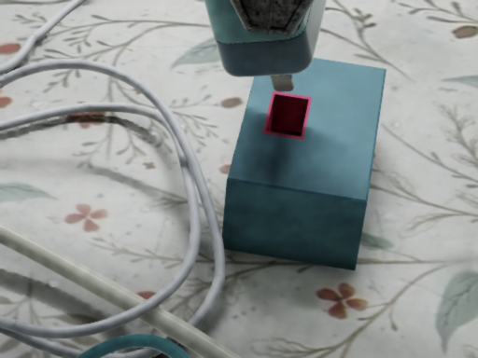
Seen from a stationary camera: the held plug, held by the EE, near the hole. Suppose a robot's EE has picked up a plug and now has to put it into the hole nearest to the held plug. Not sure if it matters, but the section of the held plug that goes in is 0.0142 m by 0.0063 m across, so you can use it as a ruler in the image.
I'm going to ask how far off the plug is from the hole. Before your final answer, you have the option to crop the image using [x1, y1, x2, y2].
[200, 10, 350, 160]
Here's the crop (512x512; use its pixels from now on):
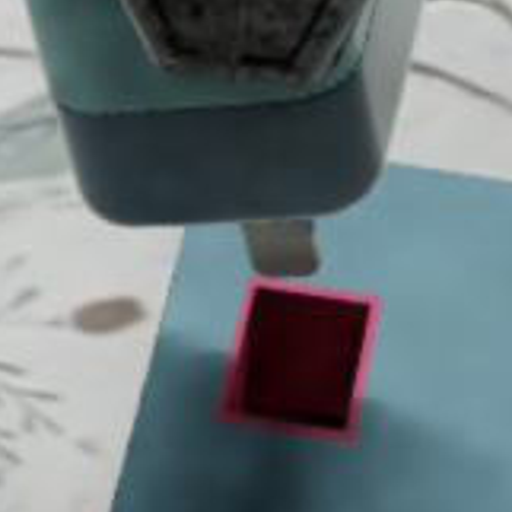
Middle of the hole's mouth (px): [299, 357]
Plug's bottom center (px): [301, 229]
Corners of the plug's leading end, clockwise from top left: [281, 182], [347, 178], [322, 278], [255, 281]
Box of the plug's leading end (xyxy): [255, 178, 347, 281]
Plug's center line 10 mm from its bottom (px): [279, 140]
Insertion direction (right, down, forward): [-0.07, 0.75, 0.66]
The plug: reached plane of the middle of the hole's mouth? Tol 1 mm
No
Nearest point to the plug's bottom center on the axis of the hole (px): [314, 233]
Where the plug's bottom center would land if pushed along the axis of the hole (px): [287, 353]
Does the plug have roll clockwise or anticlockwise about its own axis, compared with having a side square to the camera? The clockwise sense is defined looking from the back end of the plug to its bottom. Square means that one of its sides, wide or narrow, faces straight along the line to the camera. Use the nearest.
Clockwise
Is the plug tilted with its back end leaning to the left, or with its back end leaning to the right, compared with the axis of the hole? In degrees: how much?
16° left
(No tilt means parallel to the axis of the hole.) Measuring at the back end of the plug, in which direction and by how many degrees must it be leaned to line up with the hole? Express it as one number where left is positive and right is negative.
-16°
